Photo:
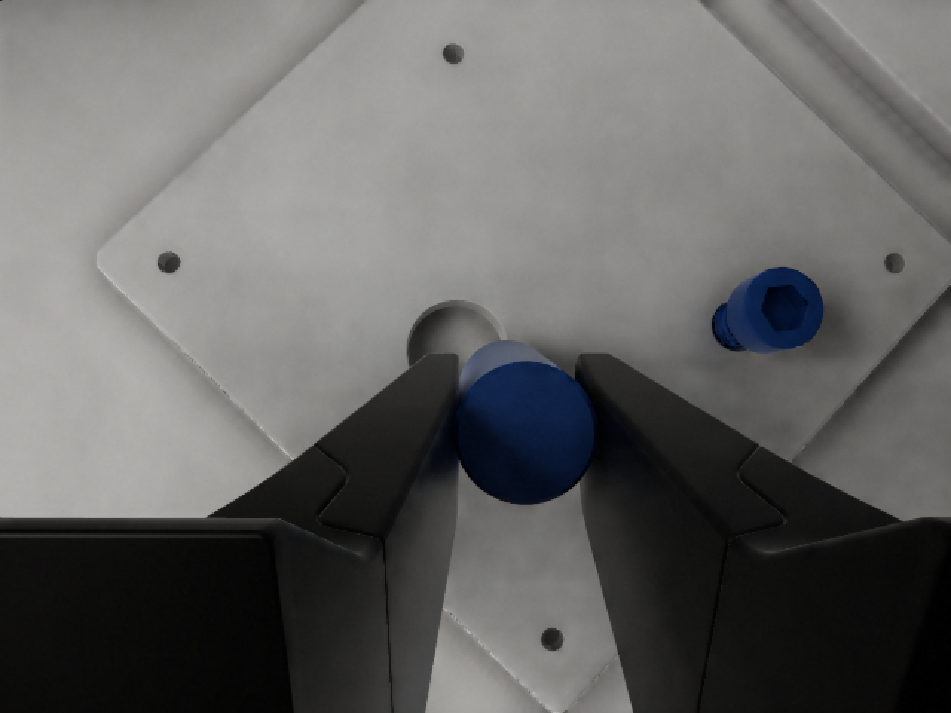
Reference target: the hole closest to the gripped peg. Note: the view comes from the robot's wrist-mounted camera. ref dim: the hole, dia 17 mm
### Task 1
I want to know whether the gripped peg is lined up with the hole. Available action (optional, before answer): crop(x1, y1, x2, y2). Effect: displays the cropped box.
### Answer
crop(300, 240, 650, 590)
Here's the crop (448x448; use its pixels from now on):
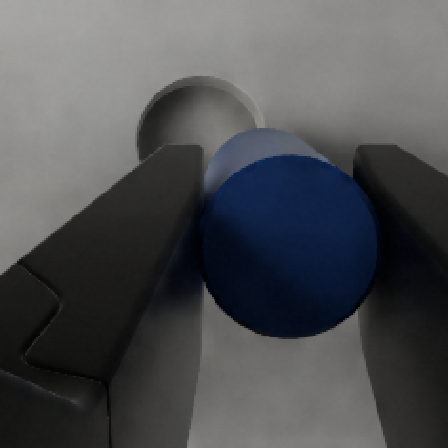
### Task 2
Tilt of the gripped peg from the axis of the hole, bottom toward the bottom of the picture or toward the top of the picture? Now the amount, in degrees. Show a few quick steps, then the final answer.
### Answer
Bottom at (264, 188)
30 mm back along its center line: (277, 218)
If it were straight, that would be at (296, 171)
The difference has a component of 47.1 px toward the bottom of the picture
At about 9.68 px/mm, that's 47.1 / 9.68 = 4.9 mm
Its back end leans asin(4.9 / 30) = 9° that way, so its bottom points toward the top of the picture
=> 9° up
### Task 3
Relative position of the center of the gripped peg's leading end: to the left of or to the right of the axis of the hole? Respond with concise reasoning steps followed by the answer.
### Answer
Bottom at (264, 188), hole at (202, 140)
Gap along the axis ≈ 3.5 mm
Pushed straight in, it lands at (261, 190)
Its miss has a component of 59.8 px to the right
Scale that way ≈ 7.45 px/mm
Offset = 59.8 / 7.45 = 8.0 mm
=> right
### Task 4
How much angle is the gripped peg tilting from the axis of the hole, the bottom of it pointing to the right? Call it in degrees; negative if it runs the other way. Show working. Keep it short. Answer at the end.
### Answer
Bottom at (264, 188)
30 mm back along its center line: (277, 218)
If it were straight, that would be at (296, 171)
The difference has a component of 18.9 px to the left
At about 9.61 px/mm, that's 18.9 / 9.61 = 2.0 mm
Its back end leans asin(2.0 / 30) = 4° that way, so its bottom points to the right
=> 4
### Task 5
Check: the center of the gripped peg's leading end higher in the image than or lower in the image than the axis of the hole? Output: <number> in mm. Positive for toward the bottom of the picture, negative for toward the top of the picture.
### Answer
6.7
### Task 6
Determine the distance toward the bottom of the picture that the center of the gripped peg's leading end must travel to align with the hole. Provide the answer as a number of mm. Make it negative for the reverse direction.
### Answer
-6.7
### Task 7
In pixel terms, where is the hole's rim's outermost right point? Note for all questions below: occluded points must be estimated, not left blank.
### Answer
(266, 140)
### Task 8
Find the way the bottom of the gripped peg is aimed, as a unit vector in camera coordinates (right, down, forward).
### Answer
[-0.01, -0.07, 1.00]
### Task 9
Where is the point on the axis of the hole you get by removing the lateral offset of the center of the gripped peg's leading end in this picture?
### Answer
(203, 137)
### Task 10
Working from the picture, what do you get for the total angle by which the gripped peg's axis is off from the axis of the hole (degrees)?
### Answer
10
